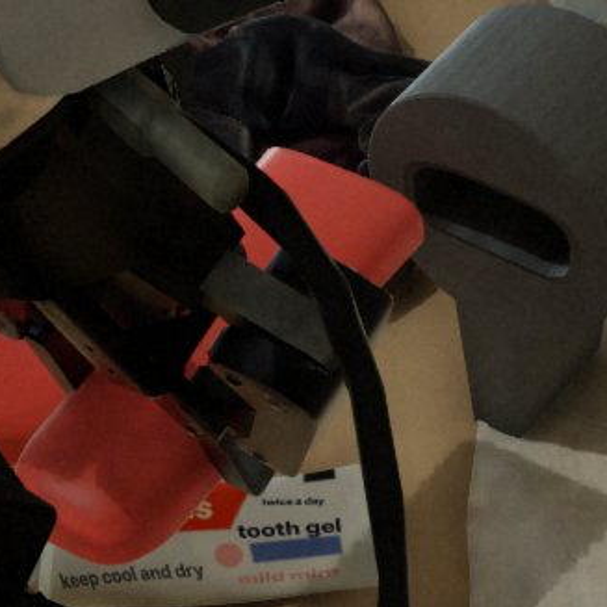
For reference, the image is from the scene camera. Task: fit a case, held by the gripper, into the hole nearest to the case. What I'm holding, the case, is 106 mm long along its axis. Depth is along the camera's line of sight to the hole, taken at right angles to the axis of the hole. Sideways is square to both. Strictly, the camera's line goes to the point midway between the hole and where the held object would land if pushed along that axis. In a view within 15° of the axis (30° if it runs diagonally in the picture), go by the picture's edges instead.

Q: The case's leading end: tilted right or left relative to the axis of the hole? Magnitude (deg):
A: left, 4 degrees

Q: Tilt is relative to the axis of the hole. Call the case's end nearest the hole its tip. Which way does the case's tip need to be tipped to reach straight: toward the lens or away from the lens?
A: Away from the lens, by 4°.

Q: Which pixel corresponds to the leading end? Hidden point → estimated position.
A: [345, 193]

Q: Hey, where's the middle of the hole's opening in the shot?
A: [490, 219]

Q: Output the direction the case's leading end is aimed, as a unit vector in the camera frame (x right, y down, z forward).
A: [0.53, -0.69, 0.50]

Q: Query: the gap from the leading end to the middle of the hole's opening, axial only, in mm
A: 20.4 mm

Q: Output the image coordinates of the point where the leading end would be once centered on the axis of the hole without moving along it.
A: [439, 273]

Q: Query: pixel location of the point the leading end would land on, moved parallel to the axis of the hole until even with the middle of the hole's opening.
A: [397, 141]
